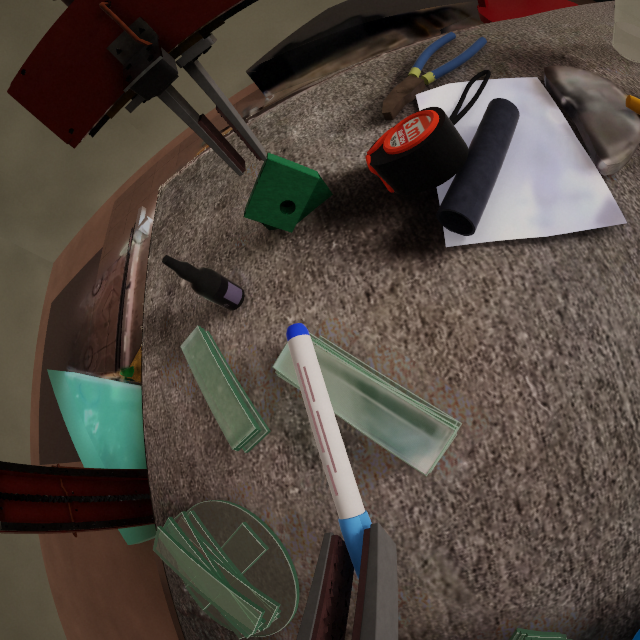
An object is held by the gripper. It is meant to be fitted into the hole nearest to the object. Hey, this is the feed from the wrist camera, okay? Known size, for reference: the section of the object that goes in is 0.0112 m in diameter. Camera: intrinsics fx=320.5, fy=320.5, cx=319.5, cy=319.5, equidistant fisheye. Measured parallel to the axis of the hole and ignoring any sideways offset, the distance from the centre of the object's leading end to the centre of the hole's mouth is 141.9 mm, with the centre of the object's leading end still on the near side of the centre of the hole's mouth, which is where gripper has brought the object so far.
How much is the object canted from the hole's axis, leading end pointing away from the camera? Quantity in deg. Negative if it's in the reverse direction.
-19.5
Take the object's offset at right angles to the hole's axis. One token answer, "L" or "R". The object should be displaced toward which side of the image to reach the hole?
R
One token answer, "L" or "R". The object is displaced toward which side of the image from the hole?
L
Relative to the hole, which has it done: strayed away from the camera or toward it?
toward
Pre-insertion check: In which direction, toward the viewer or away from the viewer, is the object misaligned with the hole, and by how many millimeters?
Toward the viewer, 2 mm
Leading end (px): [294, 324]
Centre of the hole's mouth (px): [287, 207]
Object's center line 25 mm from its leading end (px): [308, 371]
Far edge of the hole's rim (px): [288, 214]
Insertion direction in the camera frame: [-0.12, -0.69, 0.71]
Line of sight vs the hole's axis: 24.1 deg
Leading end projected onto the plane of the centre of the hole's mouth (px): [284, 205]
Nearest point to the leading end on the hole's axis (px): [300, 326]
